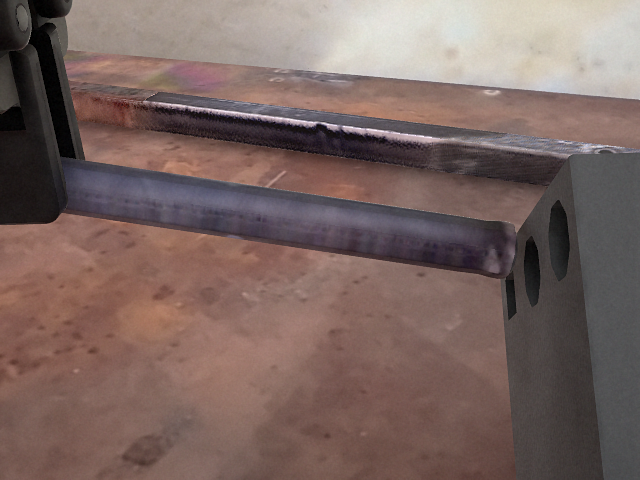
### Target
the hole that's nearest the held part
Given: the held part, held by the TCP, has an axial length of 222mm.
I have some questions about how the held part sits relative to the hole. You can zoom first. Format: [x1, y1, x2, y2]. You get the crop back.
[260, 110, 590, 440]
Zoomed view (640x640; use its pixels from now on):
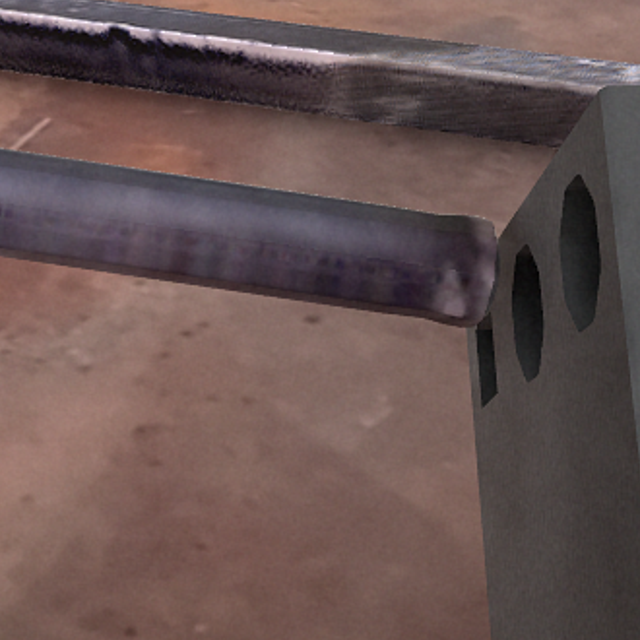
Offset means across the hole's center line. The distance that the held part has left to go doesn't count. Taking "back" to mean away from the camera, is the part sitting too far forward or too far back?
too far forward
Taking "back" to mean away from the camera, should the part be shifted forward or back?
back
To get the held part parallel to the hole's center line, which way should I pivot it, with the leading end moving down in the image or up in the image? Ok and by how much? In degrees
up, 9.8 degrees
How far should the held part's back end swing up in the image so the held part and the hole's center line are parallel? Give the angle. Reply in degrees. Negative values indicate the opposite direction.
-9.8
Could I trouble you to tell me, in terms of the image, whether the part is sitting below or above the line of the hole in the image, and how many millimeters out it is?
Above, 5 mm
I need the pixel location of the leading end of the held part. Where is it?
[491, 275]
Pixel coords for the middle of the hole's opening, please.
[527, 313]
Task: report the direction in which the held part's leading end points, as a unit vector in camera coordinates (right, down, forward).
[0.99, 0.15, 0.00]
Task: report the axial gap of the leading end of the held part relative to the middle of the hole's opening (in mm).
5 mm
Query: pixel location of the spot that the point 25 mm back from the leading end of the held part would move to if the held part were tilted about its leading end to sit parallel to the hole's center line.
[275, 280]
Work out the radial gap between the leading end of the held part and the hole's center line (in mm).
6 mm
